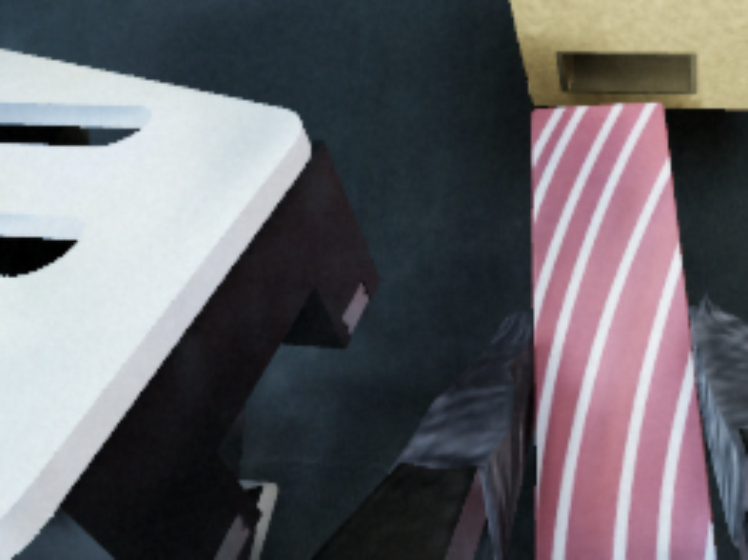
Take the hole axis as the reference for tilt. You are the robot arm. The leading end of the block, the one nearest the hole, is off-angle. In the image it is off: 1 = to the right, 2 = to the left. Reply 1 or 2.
2
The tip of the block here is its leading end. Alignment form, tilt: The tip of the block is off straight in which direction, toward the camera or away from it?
The tip is off straight by 14° toward the camera.
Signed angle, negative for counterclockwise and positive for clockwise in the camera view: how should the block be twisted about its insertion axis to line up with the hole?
-4°
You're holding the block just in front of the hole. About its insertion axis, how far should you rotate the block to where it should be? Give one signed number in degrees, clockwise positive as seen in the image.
-4°
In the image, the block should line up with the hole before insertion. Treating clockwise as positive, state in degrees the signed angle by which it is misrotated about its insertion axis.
+4°
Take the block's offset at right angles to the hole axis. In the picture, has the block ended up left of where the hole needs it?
Yes
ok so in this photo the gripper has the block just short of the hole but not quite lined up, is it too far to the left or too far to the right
too far to the left
